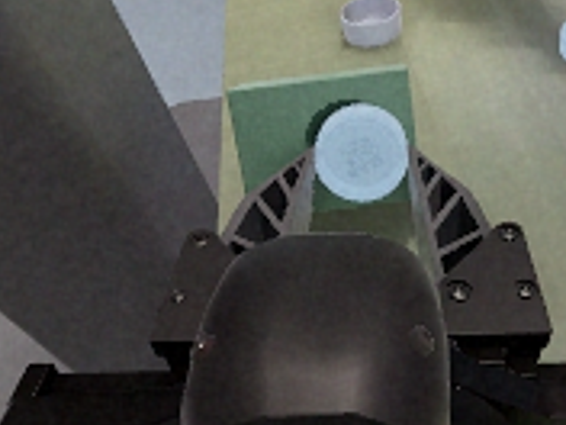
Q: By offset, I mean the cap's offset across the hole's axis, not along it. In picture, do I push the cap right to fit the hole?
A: No
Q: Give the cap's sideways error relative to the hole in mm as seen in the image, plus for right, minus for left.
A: +4.9 mm
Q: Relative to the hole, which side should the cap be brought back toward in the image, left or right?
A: Left
